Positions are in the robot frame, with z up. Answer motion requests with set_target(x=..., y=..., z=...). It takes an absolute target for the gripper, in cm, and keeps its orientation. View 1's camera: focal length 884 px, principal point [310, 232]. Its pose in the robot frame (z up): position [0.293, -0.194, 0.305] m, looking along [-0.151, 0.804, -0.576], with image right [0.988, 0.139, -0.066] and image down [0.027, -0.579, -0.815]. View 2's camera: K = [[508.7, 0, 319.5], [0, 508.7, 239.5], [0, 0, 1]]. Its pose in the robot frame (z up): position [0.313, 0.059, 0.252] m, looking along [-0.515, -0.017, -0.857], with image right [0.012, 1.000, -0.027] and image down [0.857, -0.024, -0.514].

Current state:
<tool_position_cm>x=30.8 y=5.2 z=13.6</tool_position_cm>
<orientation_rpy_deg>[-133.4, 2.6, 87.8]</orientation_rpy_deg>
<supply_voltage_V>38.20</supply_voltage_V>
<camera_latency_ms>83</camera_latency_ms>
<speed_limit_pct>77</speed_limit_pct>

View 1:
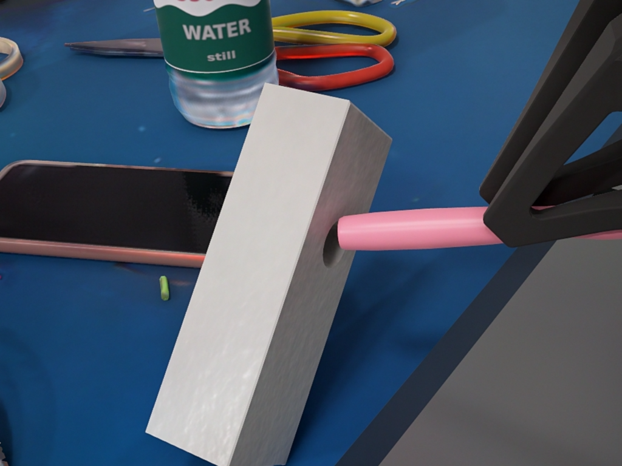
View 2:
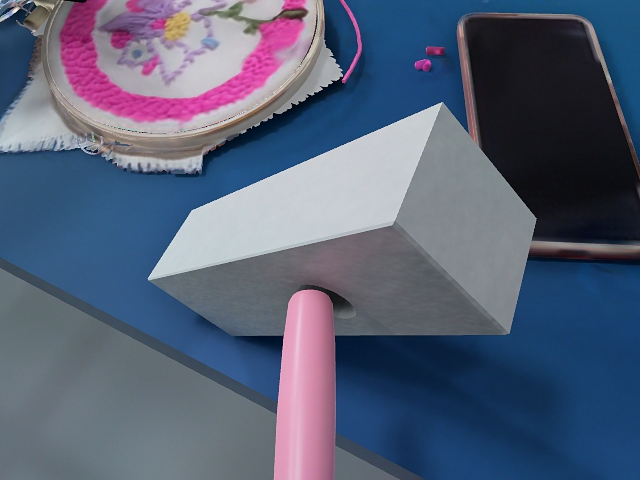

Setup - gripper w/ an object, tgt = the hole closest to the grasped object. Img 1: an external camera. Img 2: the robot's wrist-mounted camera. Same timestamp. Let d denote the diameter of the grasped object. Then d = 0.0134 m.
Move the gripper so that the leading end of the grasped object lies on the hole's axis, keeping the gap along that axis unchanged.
set_target(x=30.9, y=5.4, z=12.8)
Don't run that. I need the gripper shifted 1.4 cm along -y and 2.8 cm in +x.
set_target(x=33.6, y=3.8, z=13.6)
